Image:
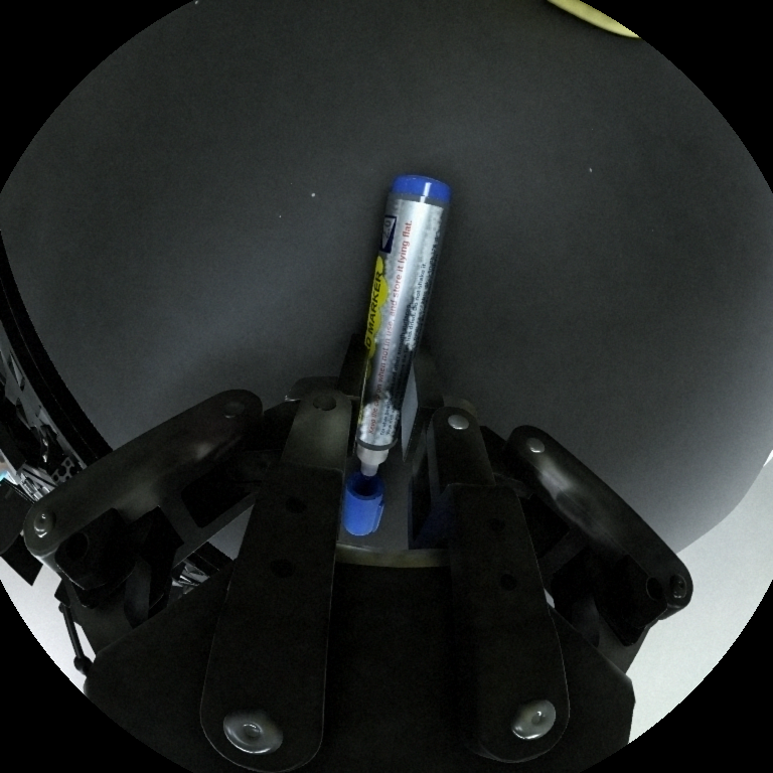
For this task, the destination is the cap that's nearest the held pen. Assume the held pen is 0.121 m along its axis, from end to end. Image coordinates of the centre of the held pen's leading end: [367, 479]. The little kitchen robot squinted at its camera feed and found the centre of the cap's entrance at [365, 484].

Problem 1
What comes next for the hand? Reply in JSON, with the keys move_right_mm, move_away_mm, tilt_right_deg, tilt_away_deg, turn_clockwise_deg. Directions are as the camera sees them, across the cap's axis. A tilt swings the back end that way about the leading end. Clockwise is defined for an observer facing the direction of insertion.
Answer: {"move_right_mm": -0.4, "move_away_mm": -2.0, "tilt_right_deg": 0, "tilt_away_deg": 0, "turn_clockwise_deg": 0}
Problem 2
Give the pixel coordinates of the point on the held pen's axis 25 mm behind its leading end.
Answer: [374, 439]
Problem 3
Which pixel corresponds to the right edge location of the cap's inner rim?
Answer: [379, 487]
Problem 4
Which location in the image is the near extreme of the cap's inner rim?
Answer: [363, 495]
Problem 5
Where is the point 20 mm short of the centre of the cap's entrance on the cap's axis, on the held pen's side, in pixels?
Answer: [370, 454]
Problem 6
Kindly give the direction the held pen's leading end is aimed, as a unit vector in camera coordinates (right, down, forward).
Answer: [-0.16, 0.83, 0.53]
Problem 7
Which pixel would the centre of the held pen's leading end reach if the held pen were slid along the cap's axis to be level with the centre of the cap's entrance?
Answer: [366, 481]
